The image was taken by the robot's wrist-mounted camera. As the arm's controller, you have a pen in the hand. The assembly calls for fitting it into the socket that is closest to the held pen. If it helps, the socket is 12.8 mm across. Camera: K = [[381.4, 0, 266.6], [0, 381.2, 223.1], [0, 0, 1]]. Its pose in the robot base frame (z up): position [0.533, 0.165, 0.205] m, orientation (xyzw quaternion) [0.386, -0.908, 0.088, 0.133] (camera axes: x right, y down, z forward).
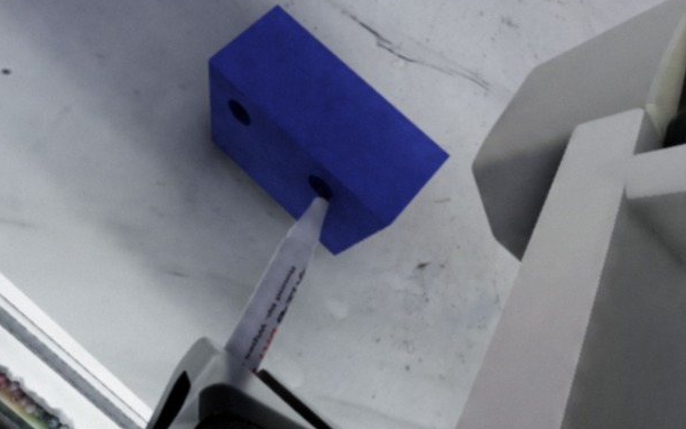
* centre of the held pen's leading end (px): (326, 192)
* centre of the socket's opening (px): (320, 187)
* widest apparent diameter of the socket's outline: 32 px
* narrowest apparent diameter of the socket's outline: 13 px
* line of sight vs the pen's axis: 57°
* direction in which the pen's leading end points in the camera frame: [0.46, -0.79, 0.41]

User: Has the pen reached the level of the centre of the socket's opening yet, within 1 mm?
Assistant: yes
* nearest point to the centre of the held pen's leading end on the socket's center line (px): (320, 187)
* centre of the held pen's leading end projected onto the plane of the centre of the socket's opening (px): (327, 192)

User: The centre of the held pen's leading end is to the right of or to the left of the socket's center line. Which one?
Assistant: right

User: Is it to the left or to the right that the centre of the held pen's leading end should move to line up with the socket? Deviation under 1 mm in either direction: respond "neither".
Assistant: left

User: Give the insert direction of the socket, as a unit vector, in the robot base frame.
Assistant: [0.00, -1.00, 0.00]

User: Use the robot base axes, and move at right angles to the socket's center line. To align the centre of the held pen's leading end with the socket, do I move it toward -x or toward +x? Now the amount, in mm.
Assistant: +x, 3 mm

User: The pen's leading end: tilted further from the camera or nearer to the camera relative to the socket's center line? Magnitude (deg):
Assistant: further, 9°

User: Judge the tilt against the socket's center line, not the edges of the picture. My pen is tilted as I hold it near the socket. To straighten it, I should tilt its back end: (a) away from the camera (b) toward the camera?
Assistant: a

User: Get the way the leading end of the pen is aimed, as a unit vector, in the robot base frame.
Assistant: [0.20, -0.96, -0.20]

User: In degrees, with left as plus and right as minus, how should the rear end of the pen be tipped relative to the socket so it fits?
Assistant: +14°

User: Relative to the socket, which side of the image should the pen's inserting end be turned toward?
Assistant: Right

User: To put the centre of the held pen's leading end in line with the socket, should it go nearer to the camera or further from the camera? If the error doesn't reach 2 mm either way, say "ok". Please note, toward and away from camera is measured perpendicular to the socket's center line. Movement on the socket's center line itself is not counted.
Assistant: ok

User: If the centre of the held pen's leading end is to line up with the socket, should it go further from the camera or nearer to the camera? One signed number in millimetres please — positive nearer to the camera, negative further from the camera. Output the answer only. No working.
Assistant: -1
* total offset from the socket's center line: 4 mm
